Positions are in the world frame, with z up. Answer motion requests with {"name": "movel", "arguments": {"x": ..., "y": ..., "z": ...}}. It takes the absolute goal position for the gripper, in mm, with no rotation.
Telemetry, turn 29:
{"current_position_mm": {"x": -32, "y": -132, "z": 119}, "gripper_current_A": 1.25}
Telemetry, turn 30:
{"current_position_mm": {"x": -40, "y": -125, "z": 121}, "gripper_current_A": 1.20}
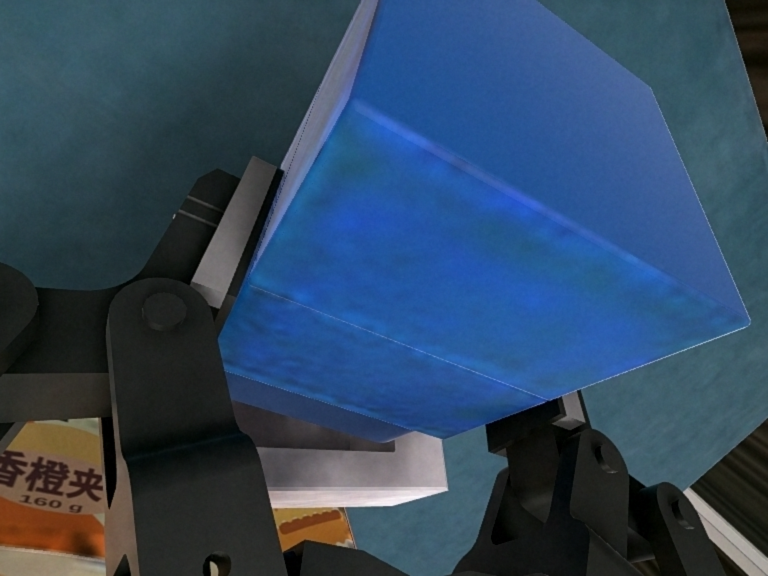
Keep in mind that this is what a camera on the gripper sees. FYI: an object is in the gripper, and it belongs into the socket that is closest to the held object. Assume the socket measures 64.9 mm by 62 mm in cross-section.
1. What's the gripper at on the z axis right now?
121 mm
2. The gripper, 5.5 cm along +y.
{"name": "movel", "arguments": {"x": -40, "y": -70, "z": 121}}
